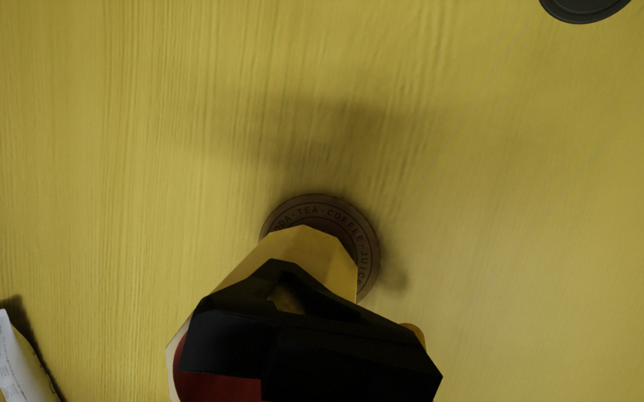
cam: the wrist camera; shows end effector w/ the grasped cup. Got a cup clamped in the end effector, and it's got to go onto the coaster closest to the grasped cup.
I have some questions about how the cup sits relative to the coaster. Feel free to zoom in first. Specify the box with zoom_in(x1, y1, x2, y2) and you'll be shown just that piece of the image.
zoom_in(180, 102, 480, 402)
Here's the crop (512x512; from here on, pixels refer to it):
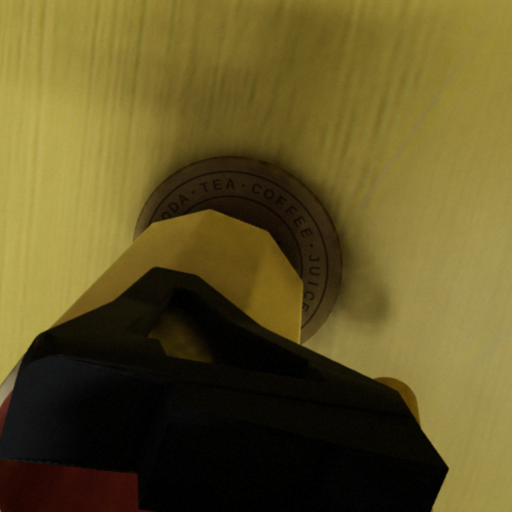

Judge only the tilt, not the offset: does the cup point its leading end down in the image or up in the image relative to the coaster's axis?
Up

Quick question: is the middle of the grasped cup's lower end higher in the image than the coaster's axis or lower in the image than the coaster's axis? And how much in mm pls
Lower, 9.3 mm

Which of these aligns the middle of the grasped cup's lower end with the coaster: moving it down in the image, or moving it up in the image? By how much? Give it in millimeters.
Up, 9.3 mm

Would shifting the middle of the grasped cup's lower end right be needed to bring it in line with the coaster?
Yes

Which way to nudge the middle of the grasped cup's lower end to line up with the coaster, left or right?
Right

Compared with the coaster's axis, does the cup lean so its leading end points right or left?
Left
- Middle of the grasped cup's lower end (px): (209, 299)
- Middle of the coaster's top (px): (232, 263)
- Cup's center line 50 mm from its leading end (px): (179, 365)
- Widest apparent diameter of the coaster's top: 217 px
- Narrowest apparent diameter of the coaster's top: 197 px
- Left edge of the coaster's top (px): (131, 255)
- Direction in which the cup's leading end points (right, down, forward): [0.15, -0.23, 0.96]
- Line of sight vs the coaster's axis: 25°
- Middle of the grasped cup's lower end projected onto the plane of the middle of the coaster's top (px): (220, 281)
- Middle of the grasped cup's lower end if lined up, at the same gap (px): (222, 279)
